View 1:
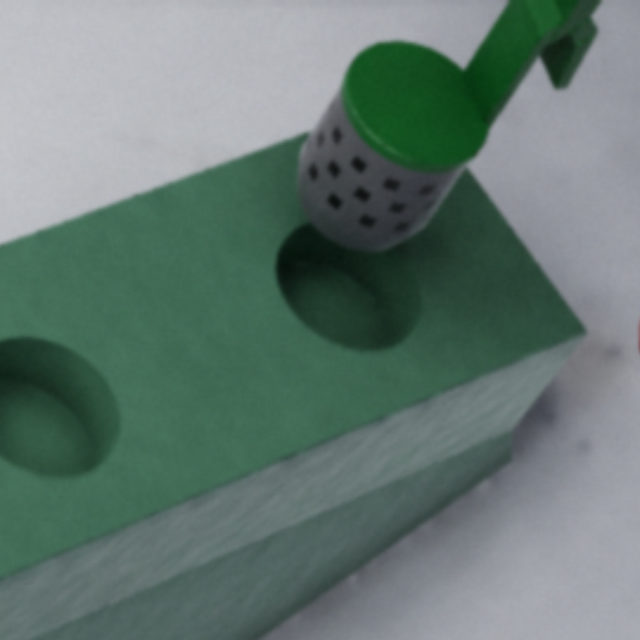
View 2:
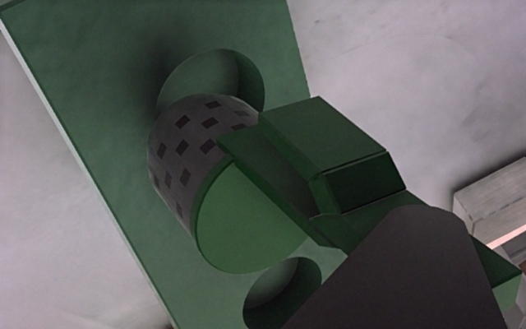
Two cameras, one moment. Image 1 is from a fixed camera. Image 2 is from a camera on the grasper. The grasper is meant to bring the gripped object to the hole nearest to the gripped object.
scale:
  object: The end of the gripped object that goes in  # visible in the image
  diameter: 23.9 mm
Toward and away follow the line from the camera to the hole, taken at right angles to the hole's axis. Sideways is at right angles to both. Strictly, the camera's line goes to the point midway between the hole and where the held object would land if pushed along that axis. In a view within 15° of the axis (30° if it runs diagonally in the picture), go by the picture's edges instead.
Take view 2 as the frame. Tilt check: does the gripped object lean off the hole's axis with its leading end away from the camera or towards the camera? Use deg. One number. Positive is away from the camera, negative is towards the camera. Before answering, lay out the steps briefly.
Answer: Leading end at (195,141)
30 mm back along its center line: (273,218)
If it were straight, that would be at (275,217)
The difference has a component of 0.6 px towards the camera
At about 4.35 px/mm, that's 0.6 / 4.35 = 0.1 mm
Its back end leans asin(0.1 / 30) = 0° that way
Answer: 0

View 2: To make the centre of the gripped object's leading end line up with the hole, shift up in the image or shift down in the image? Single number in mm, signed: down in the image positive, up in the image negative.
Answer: -7.5

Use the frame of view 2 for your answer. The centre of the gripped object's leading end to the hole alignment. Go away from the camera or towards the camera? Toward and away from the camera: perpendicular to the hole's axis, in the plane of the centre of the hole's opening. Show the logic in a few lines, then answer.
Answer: View 2: leading end at (195,141), hole at (212,107)
View 1: leading end at (353,202), hole at (349,284)
Let g be the gap along the axis, d the offset away from view 2's camera, and s the offset downward in view 2
s ≈ 7.5 mm
In view 2 it looks 1.5 mm out along the axis: 0.57 g + 0.82 d - 0.04 s = 1.5
In view 1 it looks 11.5 mm out along the axis: 0.68 g - 0.73 d + 0.04 s = 11.5
Solving: g = 10.8 mm, d = -5.3 mm
Answer: Away

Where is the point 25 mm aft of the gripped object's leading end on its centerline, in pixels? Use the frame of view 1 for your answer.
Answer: (412,111)

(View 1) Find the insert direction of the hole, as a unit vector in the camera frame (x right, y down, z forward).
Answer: [-0.35, 0.51, 0.78]

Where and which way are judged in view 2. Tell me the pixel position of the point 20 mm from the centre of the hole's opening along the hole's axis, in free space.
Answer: (259,146)

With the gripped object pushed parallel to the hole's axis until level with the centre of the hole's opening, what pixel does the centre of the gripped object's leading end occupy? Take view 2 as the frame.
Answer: (173,120)

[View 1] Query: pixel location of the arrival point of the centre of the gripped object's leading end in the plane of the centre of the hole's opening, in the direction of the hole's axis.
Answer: (328,239)
